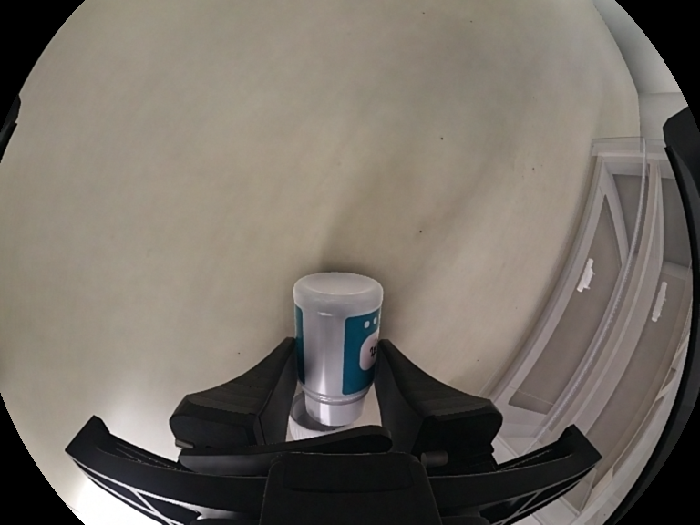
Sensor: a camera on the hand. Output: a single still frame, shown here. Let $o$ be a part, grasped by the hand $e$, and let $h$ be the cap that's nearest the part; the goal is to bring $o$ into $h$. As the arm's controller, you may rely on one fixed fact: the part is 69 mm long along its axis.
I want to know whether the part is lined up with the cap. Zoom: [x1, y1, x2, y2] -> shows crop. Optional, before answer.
[230, 240, 480, 490]
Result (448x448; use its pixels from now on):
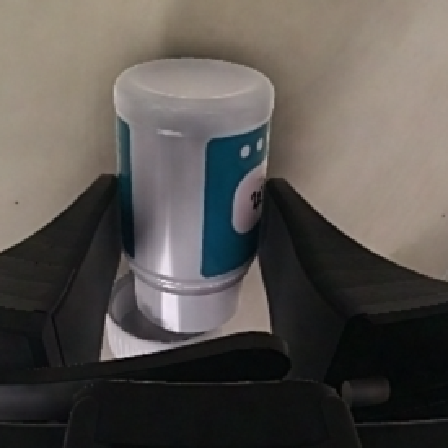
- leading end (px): [188, 295]
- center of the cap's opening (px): [164, 300]
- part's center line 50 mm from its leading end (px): [192, 147]
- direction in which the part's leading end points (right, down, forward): [-0.04, 0.98, 0.21]
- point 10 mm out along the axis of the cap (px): [164, 276]
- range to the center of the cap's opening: 14.4 cm
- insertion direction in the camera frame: [-0.05, 0.98, 0.21]
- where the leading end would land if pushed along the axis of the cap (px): [188, 300]
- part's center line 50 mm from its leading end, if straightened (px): [194, 147]

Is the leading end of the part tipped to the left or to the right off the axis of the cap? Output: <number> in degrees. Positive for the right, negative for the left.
1
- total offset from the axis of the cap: 7.1 mm
